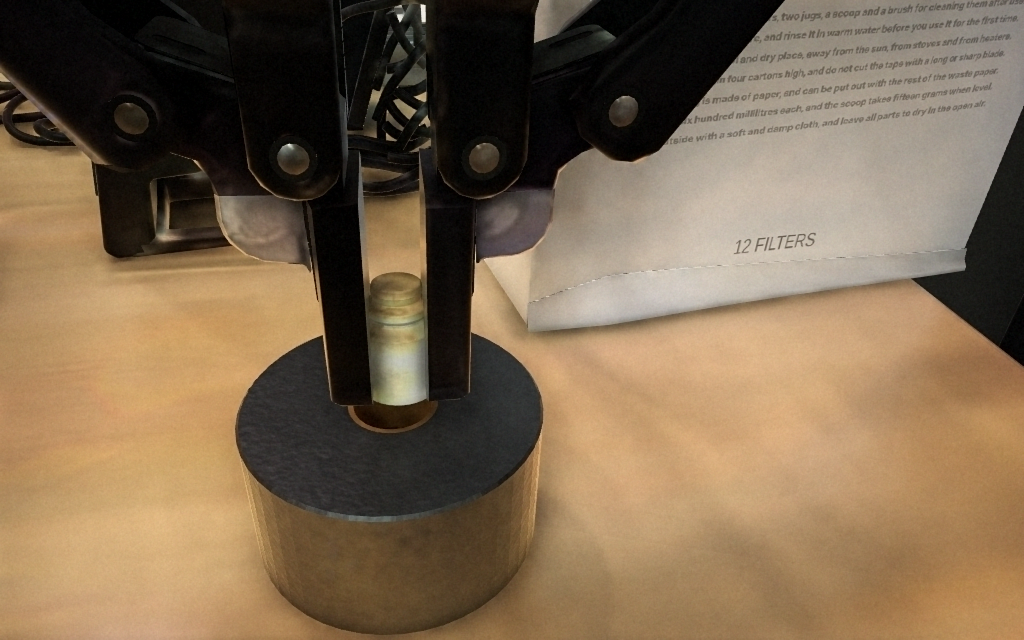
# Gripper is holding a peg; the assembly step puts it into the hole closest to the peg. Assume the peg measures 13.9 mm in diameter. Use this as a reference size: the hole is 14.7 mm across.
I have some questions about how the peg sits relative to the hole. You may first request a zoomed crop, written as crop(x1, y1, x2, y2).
crop(240, 240, 540, 540)
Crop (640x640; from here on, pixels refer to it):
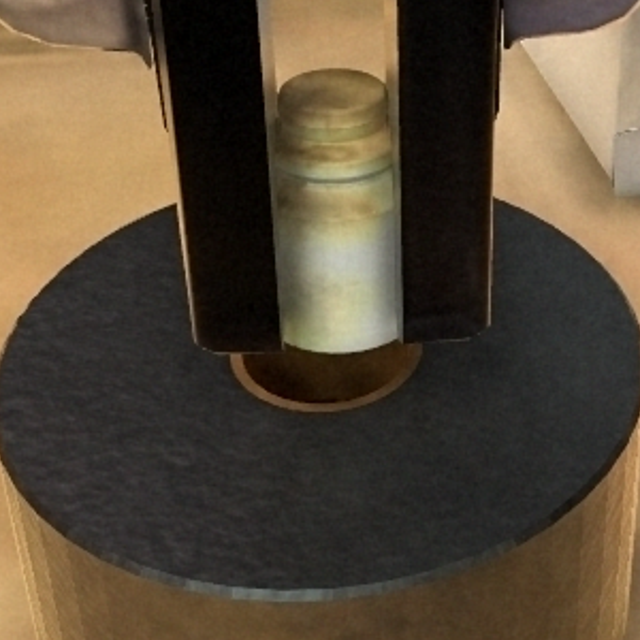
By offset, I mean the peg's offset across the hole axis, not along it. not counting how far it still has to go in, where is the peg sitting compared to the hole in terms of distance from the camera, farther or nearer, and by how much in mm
nearer, 4 mm
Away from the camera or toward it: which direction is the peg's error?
Toward the camera.
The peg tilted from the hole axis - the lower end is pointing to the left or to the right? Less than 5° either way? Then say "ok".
ok
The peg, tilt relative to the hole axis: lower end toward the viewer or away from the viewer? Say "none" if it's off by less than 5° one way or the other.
toward
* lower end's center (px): [342, 312]
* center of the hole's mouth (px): [326, 347]
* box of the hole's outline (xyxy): [242, 296, 410, 403]
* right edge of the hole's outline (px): [410, 341]
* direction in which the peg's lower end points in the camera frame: [-0.03, 0.89, 0.46]
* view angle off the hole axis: 50°
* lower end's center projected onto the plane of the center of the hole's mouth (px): [345, 373]
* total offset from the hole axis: 4 mm
